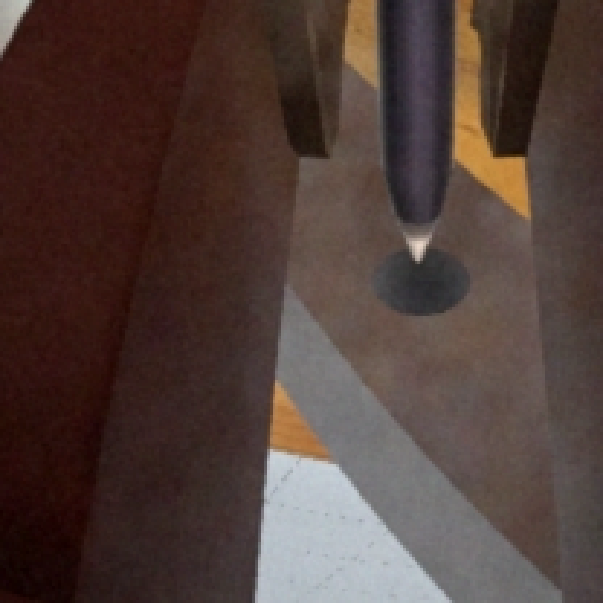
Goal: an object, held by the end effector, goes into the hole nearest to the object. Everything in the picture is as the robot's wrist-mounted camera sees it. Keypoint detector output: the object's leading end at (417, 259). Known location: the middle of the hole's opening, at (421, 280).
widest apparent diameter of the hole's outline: 99 px
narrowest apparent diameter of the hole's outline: 69 px
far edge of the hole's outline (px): (420, 247)
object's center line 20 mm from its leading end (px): (417, 137)
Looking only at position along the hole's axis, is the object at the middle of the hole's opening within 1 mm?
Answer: no
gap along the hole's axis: 0.77 cm
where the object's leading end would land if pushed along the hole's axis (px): (419, 296)
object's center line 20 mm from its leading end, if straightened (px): (414, 138)
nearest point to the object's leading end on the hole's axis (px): (420, 243)
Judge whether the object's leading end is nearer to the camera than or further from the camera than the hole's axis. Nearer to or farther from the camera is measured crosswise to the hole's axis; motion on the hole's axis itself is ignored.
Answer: nearer
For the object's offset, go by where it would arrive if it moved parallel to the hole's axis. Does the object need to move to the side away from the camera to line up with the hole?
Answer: Yes
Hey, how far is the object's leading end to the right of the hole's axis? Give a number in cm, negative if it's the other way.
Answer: -0.03
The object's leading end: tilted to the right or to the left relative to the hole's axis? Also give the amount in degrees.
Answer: left, 1°
